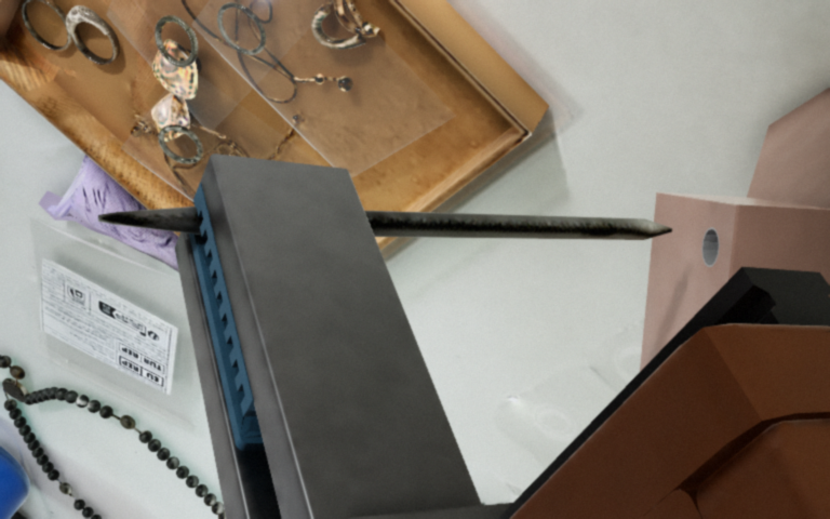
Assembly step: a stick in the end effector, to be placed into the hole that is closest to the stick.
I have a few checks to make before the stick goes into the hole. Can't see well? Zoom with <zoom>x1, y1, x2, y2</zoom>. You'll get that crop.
<zoom>520, 80, 770, 330</zoom>
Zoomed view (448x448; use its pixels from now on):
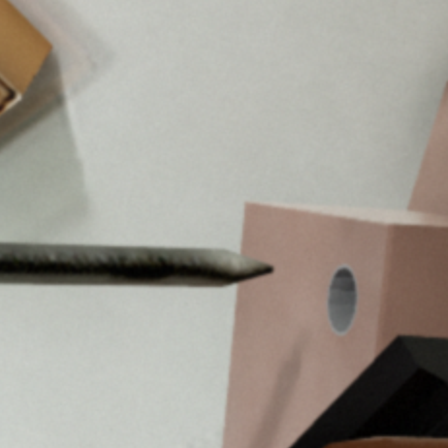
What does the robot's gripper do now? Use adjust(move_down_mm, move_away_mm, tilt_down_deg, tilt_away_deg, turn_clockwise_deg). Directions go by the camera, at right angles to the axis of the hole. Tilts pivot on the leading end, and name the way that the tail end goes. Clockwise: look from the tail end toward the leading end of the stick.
adjust(3.3, 0.1, -2, 26, 0)
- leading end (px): (270, 269)
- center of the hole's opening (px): (342, 300)
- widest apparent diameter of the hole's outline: 66 px
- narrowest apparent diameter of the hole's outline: 28 px
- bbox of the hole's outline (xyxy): [328, 267, 356, 332]
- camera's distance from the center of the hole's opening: 22.0 cm
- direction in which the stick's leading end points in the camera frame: [0.84, 0.00, 0.55]
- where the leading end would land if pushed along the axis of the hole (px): (344, 273)
